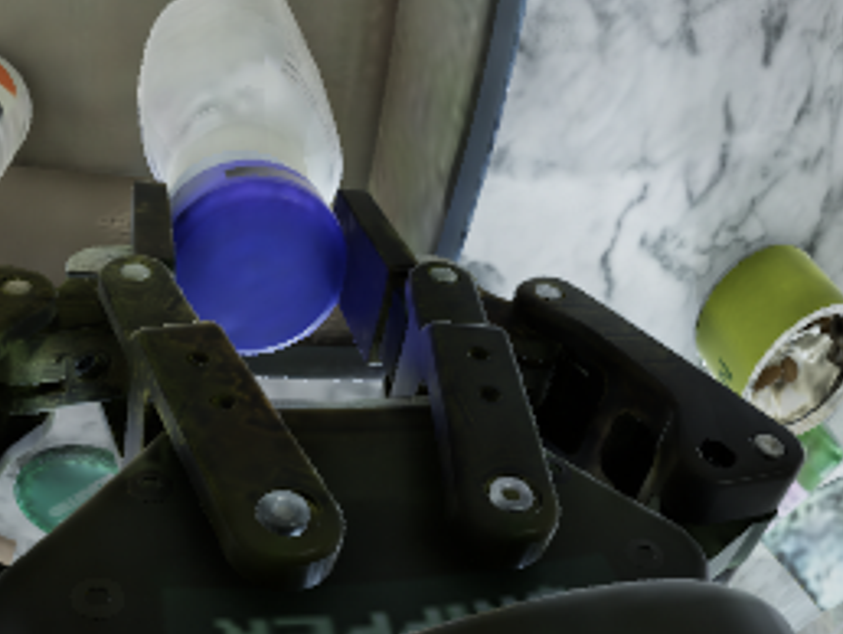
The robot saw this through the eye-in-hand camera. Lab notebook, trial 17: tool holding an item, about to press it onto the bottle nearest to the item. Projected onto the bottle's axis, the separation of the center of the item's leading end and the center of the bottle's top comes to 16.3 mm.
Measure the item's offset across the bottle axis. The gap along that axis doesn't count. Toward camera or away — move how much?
2.9 mm away from the camera.
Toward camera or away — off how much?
2.9 mm toward the camera.
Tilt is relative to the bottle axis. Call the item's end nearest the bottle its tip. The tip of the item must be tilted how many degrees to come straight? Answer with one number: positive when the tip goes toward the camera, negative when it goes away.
+6°
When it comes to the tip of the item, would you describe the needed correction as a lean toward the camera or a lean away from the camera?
Toward
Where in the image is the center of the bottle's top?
x=239, y=217
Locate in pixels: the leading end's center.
x=244, y=242
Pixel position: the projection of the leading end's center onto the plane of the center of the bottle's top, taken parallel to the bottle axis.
x=244, y=207
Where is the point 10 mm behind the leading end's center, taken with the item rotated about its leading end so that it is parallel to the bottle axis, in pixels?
x=243, y=266
